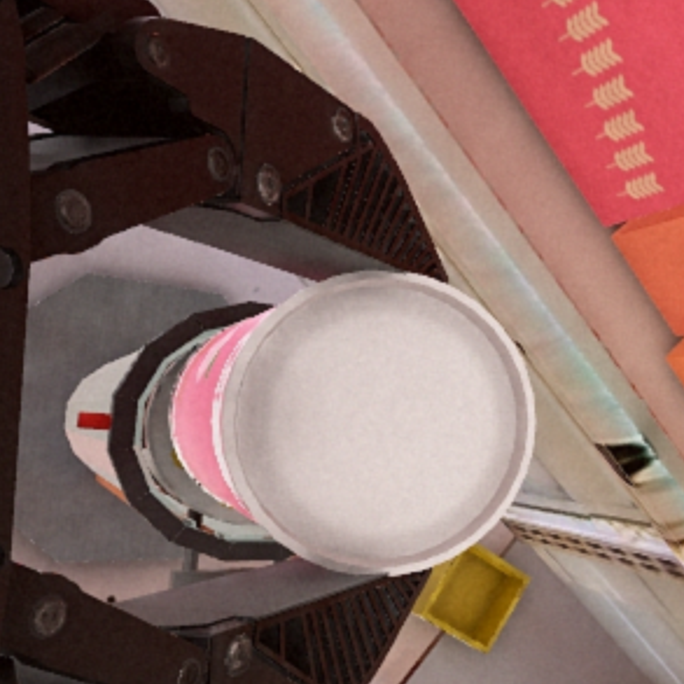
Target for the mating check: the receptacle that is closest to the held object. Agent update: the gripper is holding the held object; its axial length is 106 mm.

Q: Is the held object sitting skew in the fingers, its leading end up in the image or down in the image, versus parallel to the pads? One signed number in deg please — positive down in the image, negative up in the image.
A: 0
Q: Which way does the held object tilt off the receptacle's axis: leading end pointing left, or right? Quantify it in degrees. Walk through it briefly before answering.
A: Leading end at [286, 415]
50 mm back along its center line: [327, 418]
If it were straight, that would be at [338, 417]
The difference has a component of 10.5 px left
At about 4.08 px/mm, that's 10.5 / 4.08 = 2.6 mm
Its rear end leans asin(2.6 / 50) = 3° that way, so its leading end points right
So: right, 3°
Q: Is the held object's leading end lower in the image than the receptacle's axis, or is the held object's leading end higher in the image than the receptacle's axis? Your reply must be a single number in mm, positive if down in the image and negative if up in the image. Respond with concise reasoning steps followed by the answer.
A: Leading end at [286, 415], receptacle at [266, 432]
Gap along the axis ≈ 3.4 mm
Pushed straight in, it lands at [284, 415]
Its miss has a component of 16.4 px up in the image
Scale that way ≈ 3.29 px/mm
Offset = 16.4 / 3.29 = 5.0 mm
So: -5.0
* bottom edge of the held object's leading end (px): [287, 516]
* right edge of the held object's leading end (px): [389, 415]
